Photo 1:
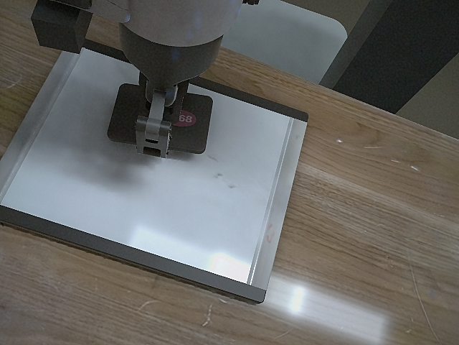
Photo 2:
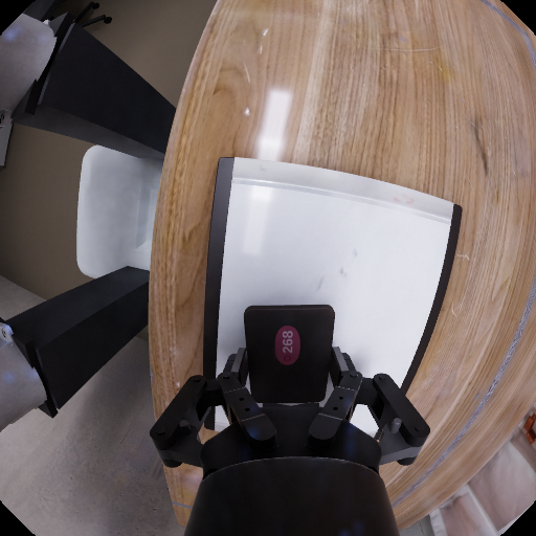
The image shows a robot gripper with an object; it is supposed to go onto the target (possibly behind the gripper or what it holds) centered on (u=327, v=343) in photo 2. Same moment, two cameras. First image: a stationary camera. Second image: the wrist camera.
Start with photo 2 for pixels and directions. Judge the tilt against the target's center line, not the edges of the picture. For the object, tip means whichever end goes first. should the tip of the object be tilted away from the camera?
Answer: yes
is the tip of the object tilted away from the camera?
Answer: no
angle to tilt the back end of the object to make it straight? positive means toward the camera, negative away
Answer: +4°
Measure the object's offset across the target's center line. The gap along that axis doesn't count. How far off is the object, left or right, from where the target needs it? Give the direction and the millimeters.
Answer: 33.9 mm left
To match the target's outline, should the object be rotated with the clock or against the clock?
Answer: with
